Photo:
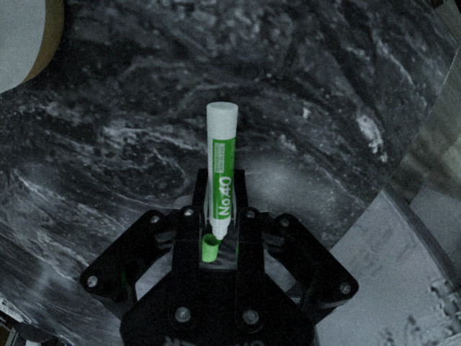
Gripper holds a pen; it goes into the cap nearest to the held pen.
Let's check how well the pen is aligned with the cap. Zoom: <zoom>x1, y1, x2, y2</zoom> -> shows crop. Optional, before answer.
<zoom>160, 190, 260, 290</zoom>
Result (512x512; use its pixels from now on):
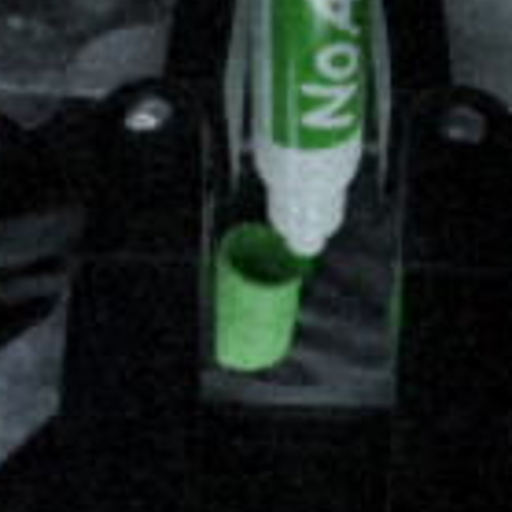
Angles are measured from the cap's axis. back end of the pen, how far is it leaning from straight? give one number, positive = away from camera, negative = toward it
-3°
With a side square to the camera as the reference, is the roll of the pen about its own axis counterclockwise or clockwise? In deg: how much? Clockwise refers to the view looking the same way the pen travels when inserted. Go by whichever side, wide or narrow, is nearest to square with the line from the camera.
Can't tell exactly from this view: somewhere between 17 degrees clockwise and 13 degrees counterclockwise. A closer look or another angle would help.
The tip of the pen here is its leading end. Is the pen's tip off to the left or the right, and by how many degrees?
The right, 11°
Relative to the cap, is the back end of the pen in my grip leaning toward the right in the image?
No
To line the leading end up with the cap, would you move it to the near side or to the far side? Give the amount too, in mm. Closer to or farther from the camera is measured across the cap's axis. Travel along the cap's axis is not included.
far side, 7.1 mm
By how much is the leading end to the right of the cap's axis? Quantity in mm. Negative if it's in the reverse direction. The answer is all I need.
+7.5
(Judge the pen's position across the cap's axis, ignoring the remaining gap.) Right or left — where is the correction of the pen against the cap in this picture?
Left
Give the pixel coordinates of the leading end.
(305,265)
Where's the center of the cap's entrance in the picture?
(262,254)
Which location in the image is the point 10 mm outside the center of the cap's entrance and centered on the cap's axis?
(273,217)
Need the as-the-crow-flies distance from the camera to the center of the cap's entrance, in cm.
20.8 cm
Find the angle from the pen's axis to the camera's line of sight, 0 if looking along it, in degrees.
40 degrees
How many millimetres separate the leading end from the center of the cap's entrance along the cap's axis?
8.3 mm
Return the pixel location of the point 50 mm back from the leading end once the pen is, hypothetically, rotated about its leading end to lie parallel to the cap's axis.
(378,34)
